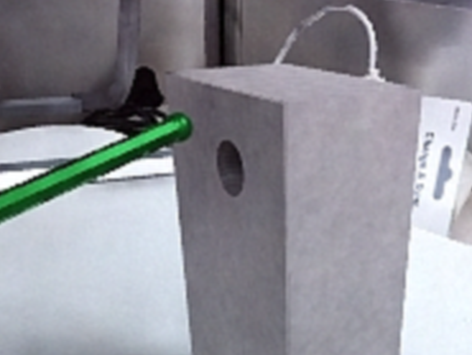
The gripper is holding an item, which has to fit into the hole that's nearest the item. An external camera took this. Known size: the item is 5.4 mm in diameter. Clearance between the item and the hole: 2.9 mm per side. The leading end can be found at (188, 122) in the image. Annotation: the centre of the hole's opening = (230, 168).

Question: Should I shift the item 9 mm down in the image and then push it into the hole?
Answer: No. Swing the item's rear end 14° up in the image and 13° farther from the camera, pivoting on its leading end. Then make that move, and push it straight in.
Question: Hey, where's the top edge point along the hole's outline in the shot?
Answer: (225, 139)
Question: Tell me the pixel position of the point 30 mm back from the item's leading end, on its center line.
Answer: (57, 181)
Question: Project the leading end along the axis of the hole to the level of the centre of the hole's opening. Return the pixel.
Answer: (217, 119)
